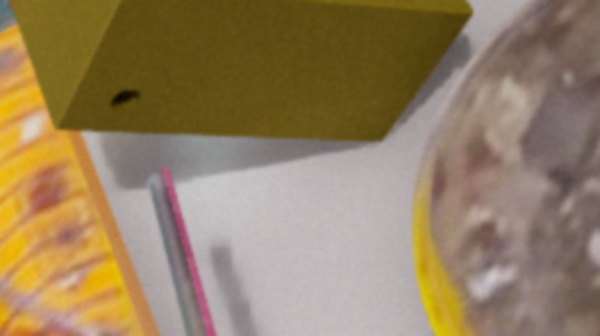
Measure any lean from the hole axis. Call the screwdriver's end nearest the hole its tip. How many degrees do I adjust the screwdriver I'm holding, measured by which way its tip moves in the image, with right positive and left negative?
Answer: -3°

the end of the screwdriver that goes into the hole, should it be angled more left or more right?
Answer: left

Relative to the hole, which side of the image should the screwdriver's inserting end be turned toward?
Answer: Left

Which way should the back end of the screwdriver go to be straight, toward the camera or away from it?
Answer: Away from the camera, by 16°.

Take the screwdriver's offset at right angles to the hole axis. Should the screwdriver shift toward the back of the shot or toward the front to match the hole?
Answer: Toward the back

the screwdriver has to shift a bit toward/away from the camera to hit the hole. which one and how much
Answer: away, 8 mm

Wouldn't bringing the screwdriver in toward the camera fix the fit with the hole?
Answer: No
